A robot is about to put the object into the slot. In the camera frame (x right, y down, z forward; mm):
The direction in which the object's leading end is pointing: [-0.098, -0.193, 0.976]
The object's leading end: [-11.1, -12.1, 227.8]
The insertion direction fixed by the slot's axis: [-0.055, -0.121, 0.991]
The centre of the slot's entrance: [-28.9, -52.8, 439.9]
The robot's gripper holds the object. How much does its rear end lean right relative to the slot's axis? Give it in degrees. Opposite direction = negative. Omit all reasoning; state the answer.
+2
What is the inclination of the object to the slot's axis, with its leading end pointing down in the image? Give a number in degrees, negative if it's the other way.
-4
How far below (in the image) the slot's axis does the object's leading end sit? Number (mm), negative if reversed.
+14.7
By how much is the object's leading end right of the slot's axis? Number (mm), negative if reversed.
+5.9
